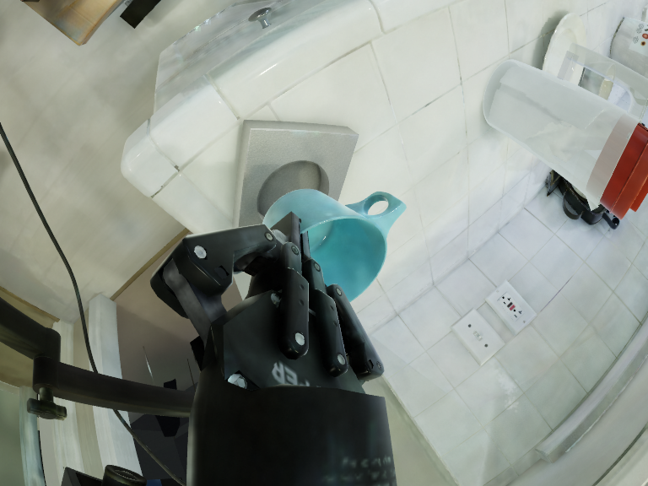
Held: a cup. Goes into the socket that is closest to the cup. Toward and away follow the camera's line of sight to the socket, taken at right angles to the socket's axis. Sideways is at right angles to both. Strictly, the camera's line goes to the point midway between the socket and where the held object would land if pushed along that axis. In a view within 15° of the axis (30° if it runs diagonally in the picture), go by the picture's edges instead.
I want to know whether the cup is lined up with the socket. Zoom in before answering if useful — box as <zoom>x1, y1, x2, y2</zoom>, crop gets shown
<zoom>210, 110, 400, 300</zoom>
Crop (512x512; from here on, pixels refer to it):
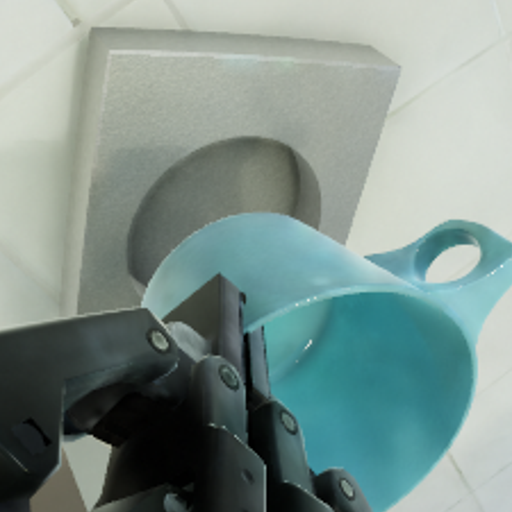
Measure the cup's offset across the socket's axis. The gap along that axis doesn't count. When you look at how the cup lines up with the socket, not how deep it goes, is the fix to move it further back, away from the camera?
Yes
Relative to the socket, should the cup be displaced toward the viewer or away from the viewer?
Away from the viewer
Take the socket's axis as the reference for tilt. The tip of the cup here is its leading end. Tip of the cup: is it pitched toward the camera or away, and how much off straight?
Away, 5°
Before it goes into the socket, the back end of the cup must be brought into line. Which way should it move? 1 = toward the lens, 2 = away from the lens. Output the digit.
2
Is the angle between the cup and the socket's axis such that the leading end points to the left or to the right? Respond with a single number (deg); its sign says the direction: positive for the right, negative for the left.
0
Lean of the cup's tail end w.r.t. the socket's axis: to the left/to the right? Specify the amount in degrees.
0°
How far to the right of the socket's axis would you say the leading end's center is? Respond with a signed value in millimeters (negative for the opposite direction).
-11
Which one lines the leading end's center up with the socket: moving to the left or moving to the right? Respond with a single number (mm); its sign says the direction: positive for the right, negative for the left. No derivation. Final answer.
11
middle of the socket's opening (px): (228,235)
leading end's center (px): (238,304)
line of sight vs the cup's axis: 41°
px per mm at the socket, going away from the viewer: 2.1
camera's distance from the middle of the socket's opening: 29.3 cm
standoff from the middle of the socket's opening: 37 mm
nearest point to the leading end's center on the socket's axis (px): (273,296)
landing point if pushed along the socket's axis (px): (196,242)
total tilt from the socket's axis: 5°
